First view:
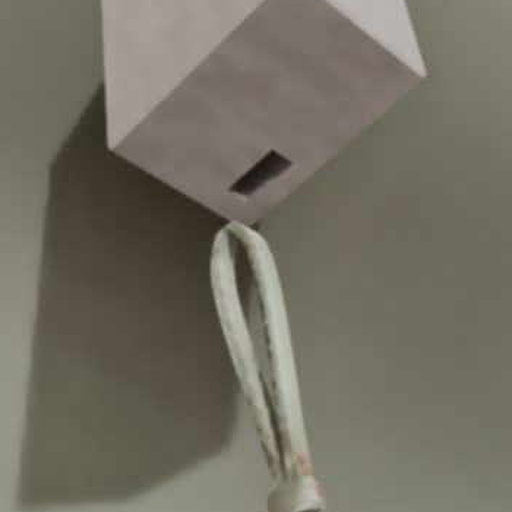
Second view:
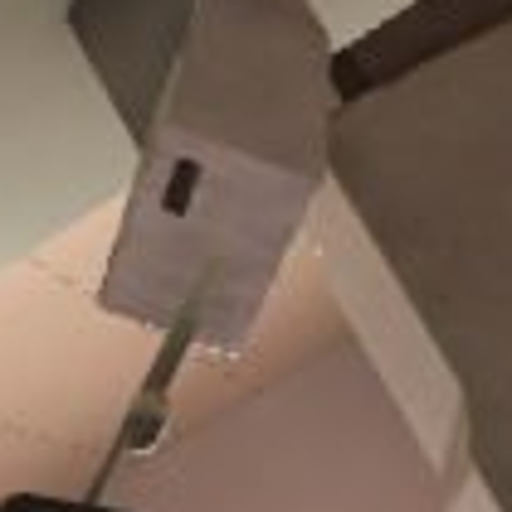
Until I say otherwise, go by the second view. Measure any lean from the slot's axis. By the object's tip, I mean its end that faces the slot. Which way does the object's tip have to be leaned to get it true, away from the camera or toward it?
Toward
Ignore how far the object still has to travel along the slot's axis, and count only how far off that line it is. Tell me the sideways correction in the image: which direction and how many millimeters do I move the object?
Left, 7 mm
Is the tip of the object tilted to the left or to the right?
The tip is tilted to the right.
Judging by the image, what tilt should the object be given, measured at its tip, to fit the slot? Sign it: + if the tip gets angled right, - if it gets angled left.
-8.7°
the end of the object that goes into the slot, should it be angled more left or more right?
left
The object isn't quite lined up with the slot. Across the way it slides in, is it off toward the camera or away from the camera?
away
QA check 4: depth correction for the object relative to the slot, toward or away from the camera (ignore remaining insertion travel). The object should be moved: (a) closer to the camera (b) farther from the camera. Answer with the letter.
a
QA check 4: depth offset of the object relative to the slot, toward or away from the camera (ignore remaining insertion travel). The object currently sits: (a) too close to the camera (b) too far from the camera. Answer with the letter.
b
